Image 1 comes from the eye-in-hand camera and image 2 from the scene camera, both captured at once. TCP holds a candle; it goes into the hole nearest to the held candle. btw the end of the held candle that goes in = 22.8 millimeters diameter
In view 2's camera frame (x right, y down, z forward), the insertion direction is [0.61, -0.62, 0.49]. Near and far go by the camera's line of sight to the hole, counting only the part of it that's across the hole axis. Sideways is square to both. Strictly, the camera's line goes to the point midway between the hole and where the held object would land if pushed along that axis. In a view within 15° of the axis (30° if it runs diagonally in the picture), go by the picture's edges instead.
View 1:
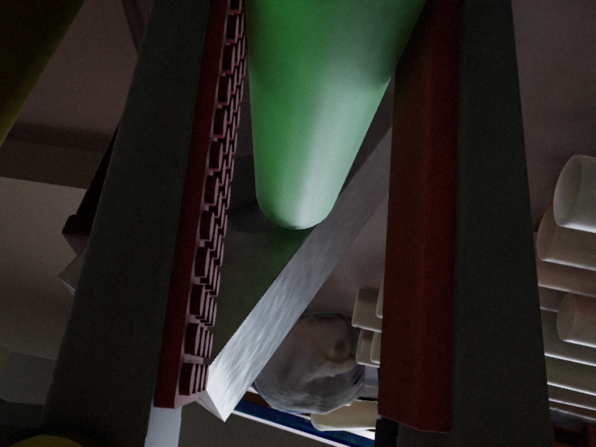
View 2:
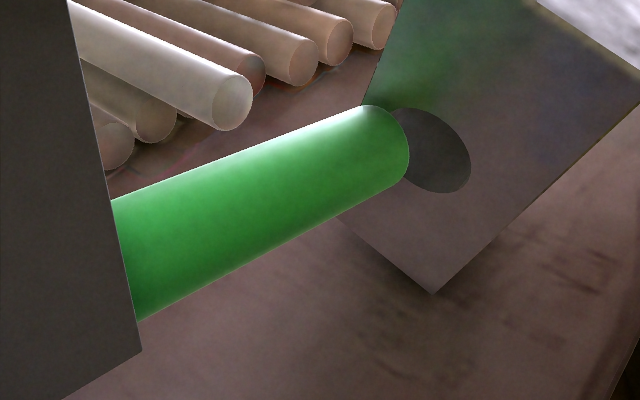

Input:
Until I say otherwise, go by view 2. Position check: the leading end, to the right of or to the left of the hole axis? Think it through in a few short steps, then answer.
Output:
Leading end at (376, 145), hole at (423, 152)
Gap along the axis ≈ 3.2 mm
Pushed straight in, it lands at (383, 138)
Its miss has a component of 38.5 px left
Scale that way ≈ 3.79 px/mm
Offset = 38.5 / 3.79 = 10.2 mm
Answer: Left

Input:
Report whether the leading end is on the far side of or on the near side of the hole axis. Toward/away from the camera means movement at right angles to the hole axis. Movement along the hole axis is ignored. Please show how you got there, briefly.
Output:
View 2: leading end at (376, 145), hole at (423, 152)
View 1: leading end at (296, 191), hole at (253, 192)
Let g be the gap along the axis, d the offset away from view 2's camera, and s the offset to the right in view 2
s ≈ -10.1 mm
In view 2 it looks 6.8 mm out along the axis: 0.77 g + 0.64 d + 0.03 s = 6.8
In view 1 it looks 12.0 mm across the axis (right is positive): 0.79 d - 0.62 s = 12.0
Solving: g = 3.2 mm, d = 7.3 mm
Answer: Far side

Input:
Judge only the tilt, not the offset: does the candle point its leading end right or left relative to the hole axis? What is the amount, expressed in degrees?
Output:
14 degrees right

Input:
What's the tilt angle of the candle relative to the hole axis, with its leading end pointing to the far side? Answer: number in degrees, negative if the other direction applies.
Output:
10
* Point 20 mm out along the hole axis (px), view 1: (247, 150)
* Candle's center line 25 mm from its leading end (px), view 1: (301, 163)
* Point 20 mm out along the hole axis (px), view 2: (380, 200)
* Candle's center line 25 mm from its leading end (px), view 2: (309, 176)
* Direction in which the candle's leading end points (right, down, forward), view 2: [0.71, -0.35, 0.61]
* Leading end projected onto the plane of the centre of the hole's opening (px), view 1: (296, 197)
